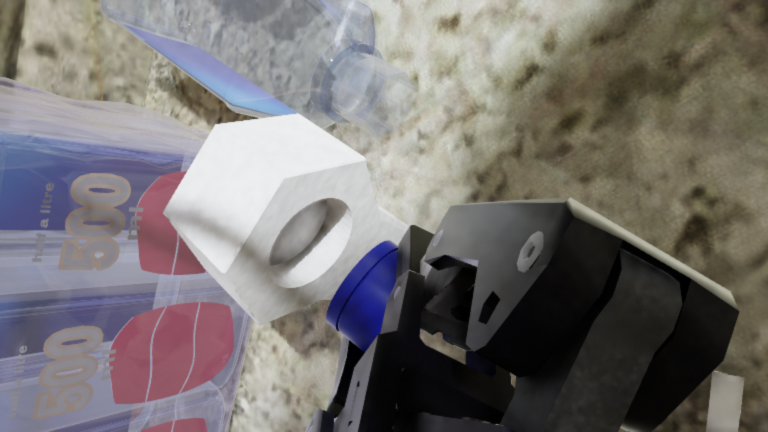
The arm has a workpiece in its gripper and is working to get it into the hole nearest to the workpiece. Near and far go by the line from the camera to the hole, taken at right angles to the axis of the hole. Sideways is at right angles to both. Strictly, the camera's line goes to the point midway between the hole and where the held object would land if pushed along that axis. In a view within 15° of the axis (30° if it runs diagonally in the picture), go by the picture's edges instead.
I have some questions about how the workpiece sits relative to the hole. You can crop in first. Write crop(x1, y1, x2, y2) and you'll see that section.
crop(250, 160, 450, 360)
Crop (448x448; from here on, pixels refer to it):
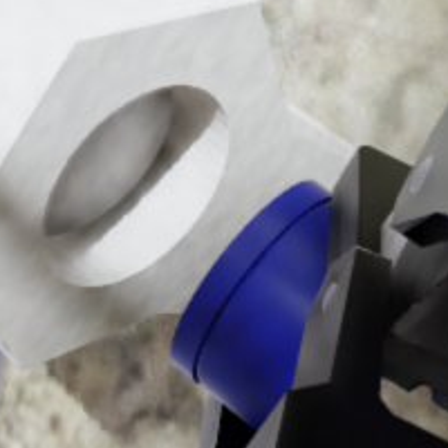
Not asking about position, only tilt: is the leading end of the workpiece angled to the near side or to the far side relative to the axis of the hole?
Near side
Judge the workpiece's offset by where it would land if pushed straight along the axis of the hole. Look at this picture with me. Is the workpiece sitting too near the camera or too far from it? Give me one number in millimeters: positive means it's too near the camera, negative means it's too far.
-5 mm
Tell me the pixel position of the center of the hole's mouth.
(140, 188)
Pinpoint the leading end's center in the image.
(248, 273)
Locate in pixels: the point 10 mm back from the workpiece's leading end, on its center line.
(304, 318)
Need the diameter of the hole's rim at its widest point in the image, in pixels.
238
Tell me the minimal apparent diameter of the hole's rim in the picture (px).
138
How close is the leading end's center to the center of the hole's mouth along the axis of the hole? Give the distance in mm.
20 mm
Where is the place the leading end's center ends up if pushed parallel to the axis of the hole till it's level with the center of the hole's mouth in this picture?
(158, 198)
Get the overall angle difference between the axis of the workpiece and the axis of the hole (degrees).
14
